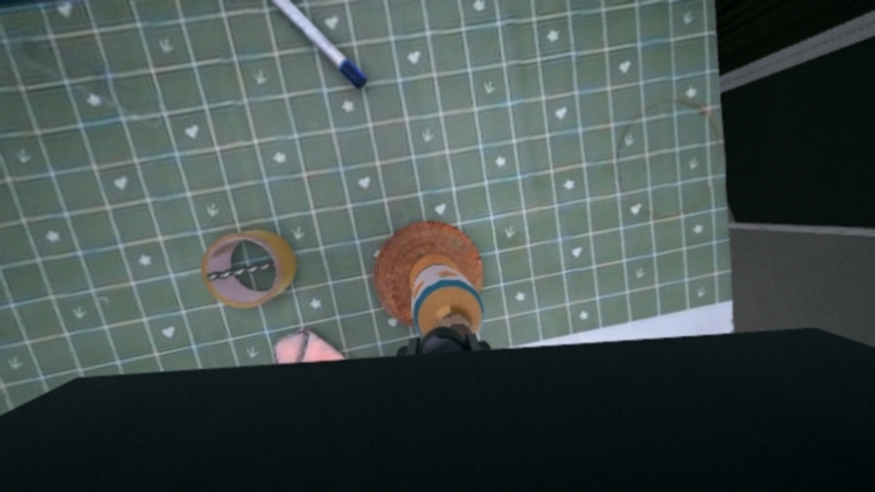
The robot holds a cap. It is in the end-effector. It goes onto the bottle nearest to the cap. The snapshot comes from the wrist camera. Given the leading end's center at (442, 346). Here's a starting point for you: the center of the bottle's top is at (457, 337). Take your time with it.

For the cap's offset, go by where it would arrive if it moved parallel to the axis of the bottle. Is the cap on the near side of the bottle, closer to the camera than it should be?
Yes

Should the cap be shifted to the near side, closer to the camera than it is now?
No
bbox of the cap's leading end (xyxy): [420, 325, 465, 367]
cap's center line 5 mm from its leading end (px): (443, 350)
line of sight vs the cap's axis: 27°
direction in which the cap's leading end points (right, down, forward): [-0.03, -0.14, 0.99]
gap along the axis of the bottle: 1.6 cm
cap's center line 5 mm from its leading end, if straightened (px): (443, 350)
